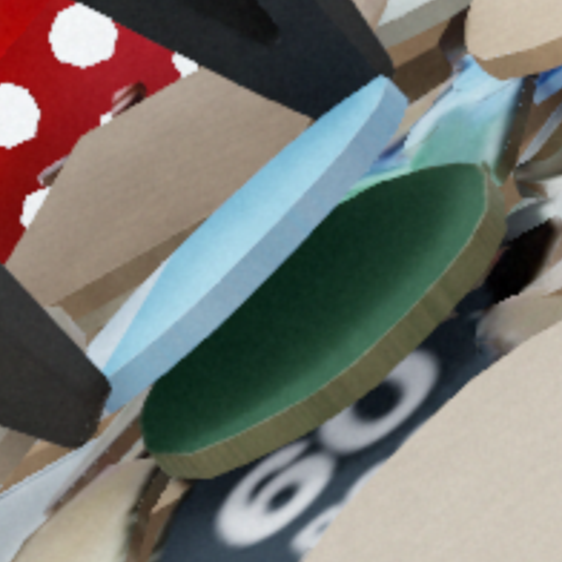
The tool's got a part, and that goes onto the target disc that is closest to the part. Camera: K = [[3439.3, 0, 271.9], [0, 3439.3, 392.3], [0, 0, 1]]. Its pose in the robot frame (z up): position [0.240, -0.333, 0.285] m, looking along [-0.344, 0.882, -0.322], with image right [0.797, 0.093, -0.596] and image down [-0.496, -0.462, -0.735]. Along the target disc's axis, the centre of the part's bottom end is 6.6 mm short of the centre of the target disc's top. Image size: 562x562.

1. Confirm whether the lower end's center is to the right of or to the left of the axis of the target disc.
left
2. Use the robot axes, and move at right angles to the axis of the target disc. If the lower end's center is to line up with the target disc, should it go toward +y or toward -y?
-y
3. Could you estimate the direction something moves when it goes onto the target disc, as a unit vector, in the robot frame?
[0.00, 0.00, -1.00]
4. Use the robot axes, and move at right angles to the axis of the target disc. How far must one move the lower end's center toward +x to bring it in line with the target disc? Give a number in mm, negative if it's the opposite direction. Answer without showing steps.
5.8
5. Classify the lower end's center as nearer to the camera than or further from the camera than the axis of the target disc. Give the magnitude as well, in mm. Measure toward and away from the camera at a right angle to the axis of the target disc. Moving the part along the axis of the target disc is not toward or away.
further, 9.1 mm
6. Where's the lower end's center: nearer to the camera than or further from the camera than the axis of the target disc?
further
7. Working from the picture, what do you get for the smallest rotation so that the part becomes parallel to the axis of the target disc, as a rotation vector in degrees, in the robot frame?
[7, 9, 0]
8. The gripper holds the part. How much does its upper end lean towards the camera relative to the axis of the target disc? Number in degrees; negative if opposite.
-9.8
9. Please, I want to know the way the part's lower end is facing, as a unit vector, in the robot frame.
[0.15, -0.13, -0.98]
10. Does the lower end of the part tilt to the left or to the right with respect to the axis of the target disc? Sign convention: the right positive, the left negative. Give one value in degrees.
5.5
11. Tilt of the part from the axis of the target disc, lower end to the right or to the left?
right
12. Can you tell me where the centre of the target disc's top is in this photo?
(306, 307)
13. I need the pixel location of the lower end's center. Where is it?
(239, 263)
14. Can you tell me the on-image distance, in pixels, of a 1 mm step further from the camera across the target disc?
2.6
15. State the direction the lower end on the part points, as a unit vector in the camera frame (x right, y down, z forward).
[0.69, 0.71, 0.15]
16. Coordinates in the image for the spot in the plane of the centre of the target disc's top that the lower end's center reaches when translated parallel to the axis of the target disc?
(272, 304)
